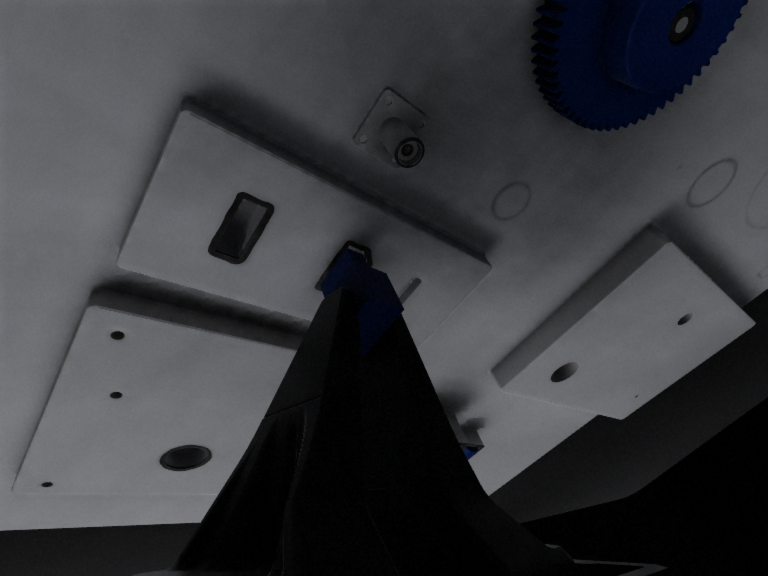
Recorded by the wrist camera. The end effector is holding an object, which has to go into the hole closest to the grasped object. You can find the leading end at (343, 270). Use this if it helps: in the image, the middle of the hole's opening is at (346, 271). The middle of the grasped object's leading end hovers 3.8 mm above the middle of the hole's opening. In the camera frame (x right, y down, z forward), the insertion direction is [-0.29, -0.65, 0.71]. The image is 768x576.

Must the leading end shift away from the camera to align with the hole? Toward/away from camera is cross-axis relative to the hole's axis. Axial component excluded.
yes
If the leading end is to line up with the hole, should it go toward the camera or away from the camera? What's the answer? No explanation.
away
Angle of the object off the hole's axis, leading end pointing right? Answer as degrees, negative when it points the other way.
-1
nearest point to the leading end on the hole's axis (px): (349, 278)
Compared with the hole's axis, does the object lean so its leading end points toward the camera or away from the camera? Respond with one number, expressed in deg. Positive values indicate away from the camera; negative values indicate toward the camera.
-1
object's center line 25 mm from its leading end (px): (365, 325)
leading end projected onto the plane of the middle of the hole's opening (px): (341, 263)
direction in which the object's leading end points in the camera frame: [-0.31, -0.65, 0.70]
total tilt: 1 degree
